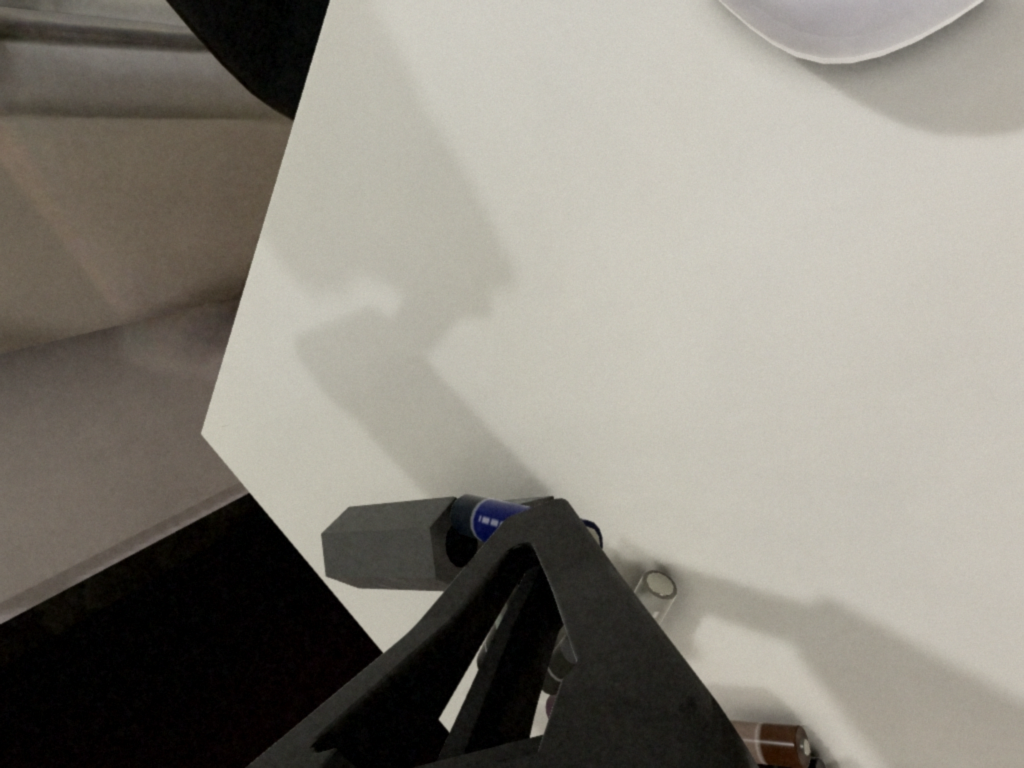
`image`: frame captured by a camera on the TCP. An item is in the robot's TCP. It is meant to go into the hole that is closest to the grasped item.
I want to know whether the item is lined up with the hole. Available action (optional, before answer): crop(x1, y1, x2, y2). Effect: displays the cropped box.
crop(380, 440, 540, 600)
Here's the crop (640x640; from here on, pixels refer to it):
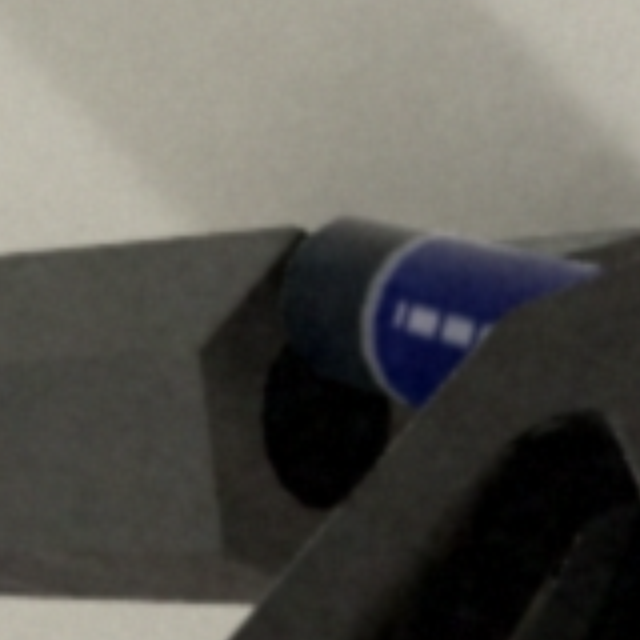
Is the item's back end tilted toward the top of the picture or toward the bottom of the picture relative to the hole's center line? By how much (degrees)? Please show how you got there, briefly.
Leading end at [340, 293]
10 mm back along its center line: [429, 317]
If it were straight, that would be at [459, 284]
The difference has a component of 32.3 px toward the bottom of the picture
At about 16.98 px/mm, that's 32.3 / 16.98 = 1.9 mm
Its back end leans asin(1.9 / 10) = 11° that way, so its leading end points toward the top of the picture
Answer: 11° down
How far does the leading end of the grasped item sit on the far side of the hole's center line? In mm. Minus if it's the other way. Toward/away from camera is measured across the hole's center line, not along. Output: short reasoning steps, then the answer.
Leading end at [340, 293], hole at [327, 415]
Gap along the axis ≈ 3.2 mm
Pushed straight in, it lands at [305, 295]
Its miss has a component of 19.2 px to the near side
Scale that way ≈ 11.06 px/mm
Offset = 19.2 / 11.06 = 1.7 mm
Answer: -1.7
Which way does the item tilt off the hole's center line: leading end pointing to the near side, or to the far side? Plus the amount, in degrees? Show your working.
If it were straight, the item would be seen about 46° from end-on
It's seen about 33° from end-on
Its back end leans 46 - 33 = 13° to the near side, so its leading end points to the far side
Answer: 13° to the far side
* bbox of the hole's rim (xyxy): [261, 321, 390, 511]
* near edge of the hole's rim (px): [261, 420]
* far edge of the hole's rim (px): [390, 410]
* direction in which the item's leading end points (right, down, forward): [-0.59, 0.02, 0.81]
